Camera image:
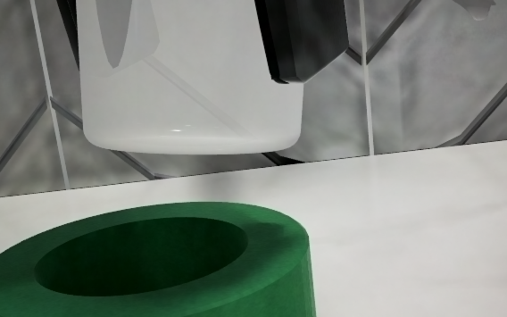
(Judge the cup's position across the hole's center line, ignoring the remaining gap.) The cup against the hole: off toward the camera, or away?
toward the camera
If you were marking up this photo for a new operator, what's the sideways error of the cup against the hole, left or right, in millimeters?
Right, 14 mm
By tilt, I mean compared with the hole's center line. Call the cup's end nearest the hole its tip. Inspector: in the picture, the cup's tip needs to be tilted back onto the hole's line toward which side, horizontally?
Right
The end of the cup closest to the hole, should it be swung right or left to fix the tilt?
It should be swung right.
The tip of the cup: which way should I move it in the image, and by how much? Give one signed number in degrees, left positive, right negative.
-8°
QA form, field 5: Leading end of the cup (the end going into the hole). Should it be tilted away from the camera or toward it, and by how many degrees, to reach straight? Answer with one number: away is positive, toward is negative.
7°
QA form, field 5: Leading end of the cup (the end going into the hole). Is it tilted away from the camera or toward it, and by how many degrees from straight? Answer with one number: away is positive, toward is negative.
-7°
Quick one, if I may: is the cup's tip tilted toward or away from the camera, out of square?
Toward
